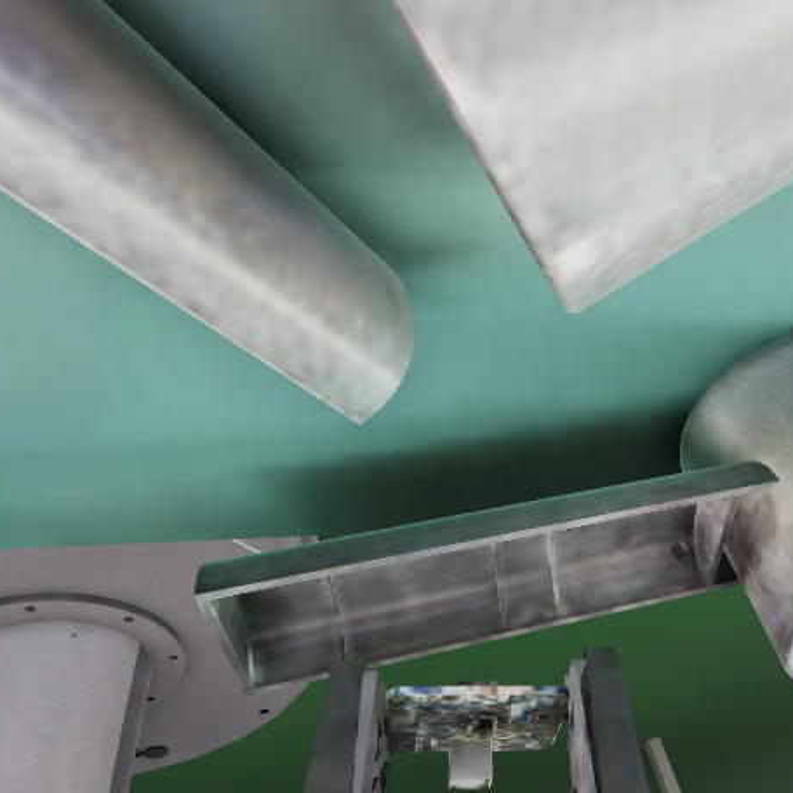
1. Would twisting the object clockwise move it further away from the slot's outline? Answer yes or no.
Yes
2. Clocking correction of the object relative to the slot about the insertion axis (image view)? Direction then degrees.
CCW 6.9 deg
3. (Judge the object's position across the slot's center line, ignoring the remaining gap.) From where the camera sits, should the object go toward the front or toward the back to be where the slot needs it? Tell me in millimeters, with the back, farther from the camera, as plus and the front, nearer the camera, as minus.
+3.8 mm
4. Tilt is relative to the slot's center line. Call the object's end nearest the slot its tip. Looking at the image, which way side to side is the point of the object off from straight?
Right
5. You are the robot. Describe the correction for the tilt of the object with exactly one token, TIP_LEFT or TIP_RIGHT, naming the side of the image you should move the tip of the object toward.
TIP_LEFT
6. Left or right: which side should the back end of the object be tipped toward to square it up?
Right
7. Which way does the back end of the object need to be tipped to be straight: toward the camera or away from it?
The back end needs to be tipped toward the camera.
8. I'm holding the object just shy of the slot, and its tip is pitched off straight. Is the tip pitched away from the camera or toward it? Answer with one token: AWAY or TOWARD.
TOWARD
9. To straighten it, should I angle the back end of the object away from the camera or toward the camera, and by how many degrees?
Toward the camera, 2.6 degrees
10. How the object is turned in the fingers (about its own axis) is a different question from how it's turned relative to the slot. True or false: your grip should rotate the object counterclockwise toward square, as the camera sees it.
True
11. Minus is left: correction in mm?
6.4 mm
